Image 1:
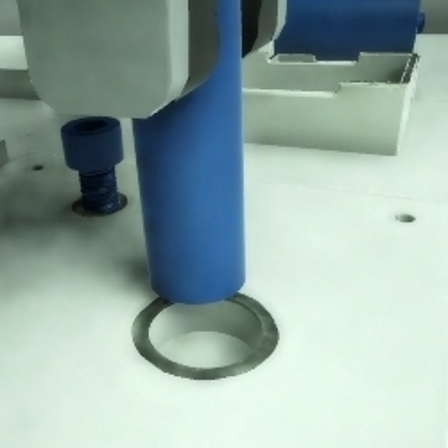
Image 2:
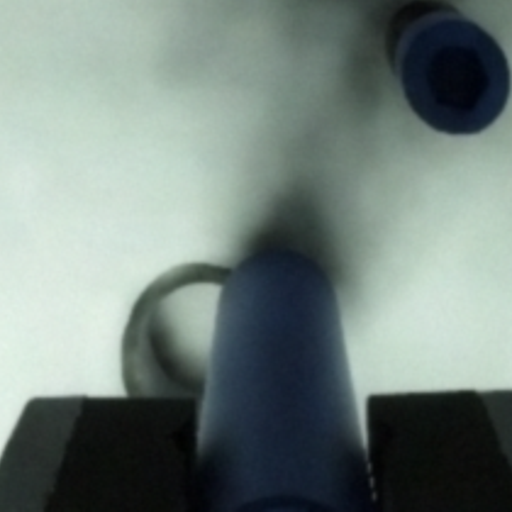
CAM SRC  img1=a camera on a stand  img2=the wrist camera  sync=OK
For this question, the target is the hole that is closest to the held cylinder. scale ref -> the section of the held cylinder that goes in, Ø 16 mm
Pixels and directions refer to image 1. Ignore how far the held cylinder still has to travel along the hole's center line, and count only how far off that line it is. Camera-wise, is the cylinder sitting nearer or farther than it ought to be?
farther
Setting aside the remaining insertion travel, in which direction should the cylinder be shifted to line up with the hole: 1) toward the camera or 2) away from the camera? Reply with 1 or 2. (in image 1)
1
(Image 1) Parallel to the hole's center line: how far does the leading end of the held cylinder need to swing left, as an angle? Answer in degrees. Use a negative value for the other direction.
+1
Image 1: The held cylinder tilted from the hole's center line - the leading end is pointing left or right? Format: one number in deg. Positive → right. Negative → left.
+1
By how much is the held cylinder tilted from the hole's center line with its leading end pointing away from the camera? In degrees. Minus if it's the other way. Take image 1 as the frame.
-2
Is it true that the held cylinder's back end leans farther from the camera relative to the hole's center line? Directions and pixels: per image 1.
Yes
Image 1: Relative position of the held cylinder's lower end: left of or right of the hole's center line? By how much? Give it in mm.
0.9 mm left
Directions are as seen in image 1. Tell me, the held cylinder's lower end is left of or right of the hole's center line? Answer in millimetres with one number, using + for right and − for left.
-0.9
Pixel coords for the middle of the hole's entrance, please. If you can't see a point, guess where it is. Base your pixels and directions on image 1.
[204, 327]
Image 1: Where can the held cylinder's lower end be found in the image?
[197, 279]
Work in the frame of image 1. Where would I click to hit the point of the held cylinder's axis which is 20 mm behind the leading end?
[190, 167]
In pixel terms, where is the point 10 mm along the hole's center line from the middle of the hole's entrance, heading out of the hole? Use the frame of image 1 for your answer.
[203, 272]
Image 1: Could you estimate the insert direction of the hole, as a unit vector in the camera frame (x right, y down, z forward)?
[0.09, 0.87, 0.49]
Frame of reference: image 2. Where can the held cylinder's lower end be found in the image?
[277, 315]
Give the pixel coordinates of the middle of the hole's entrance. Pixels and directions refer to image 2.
[203, 356]
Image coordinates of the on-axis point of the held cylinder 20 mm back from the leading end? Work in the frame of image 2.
[279, 404]
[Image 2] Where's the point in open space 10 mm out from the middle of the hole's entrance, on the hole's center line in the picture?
[193, 403]
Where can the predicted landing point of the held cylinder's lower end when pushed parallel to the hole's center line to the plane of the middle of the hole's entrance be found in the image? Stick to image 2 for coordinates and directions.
[277, 311]
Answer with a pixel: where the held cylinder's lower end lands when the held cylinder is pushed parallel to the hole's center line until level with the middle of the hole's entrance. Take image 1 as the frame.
[197, 285]
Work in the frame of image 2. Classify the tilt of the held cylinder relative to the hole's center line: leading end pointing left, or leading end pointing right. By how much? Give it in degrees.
1° left
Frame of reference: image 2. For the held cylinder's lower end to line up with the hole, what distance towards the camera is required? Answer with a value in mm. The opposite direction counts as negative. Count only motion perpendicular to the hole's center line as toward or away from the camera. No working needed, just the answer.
-6.6
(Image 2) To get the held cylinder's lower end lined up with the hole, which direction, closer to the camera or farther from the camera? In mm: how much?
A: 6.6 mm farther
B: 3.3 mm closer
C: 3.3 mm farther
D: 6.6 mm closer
A
